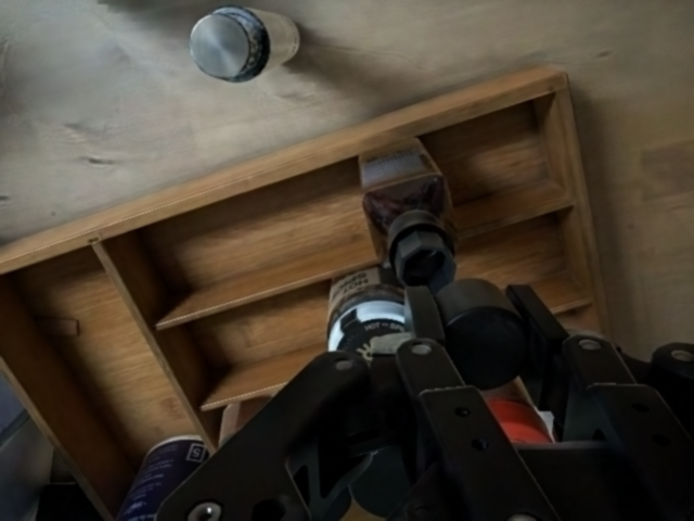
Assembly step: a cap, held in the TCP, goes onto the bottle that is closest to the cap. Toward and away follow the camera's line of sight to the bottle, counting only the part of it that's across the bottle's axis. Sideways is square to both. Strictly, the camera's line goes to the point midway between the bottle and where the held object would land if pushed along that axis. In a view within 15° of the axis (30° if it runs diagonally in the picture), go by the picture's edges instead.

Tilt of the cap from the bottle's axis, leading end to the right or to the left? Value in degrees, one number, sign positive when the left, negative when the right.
0.6
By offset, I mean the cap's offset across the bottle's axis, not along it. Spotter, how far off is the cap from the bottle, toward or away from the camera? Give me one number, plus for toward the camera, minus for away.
-3.2 mm
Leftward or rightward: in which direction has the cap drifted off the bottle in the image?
Rightward
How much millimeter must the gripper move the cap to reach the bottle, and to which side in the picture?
7.5 mm to the left
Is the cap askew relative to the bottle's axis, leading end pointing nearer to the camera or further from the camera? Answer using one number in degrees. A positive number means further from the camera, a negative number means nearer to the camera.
0.5
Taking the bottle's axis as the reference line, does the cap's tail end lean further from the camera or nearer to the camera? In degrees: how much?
nearer, 0.5 deg
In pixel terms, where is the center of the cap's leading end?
(468,316)
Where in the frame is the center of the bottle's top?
(427,272)
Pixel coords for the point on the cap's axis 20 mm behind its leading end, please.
(483,350)
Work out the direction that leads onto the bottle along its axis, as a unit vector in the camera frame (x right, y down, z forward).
[0.00, -0.39, 0.92]
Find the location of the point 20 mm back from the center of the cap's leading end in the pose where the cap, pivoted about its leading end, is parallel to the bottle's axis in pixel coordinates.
(483,351)
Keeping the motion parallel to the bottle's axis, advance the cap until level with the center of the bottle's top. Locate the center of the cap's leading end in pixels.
(449,272)
